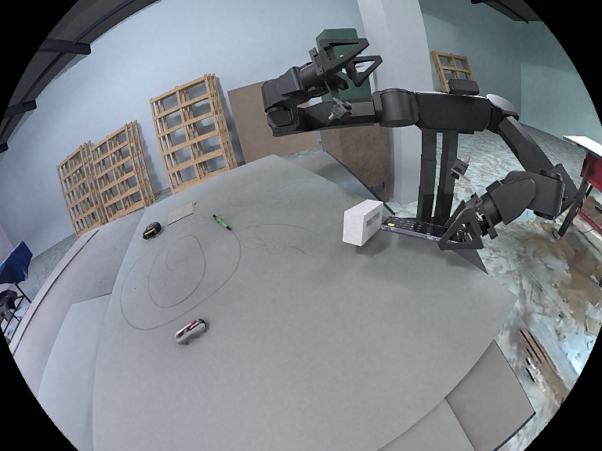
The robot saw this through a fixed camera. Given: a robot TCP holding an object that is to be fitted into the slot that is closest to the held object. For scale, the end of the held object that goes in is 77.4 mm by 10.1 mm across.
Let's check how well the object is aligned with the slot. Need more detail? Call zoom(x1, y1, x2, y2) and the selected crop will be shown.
zoom(340, 140, 520, 320)
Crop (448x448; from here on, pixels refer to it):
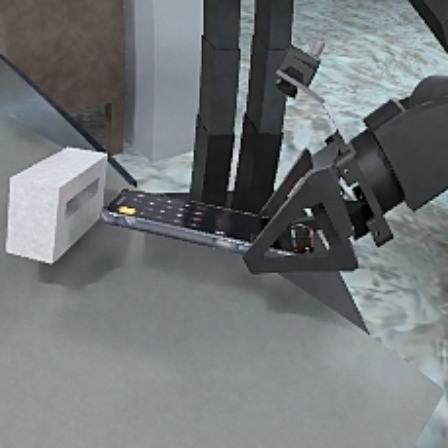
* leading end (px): (111, 203)
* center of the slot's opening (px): (83, 197)
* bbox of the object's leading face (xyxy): [98, 187, 123, 220]
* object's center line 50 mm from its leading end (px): (172, 216)
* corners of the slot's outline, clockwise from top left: (66, 202), (99, 176), (97, 192), (64, 221)
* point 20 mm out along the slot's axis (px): (106, 202)
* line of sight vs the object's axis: 76 degrees
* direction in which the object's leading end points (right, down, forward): [-0.79, -0.20, 0.57]
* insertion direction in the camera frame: [-0.80, -0.20, 0.57]
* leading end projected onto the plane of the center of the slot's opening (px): (85, 197)
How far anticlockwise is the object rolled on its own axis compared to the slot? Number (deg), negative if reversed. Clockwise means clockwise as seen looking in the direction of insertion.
-1
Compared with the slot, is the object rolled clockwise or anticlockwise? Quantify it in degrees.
clockwise, 1 degree
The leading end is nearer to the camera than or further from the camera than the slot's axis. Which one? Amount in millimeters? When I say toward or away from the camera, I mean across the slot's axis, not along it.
Hard to tell from this view: probably between 14.0 mm nearer and 10.0 mm further. A closer look or another angle would help.
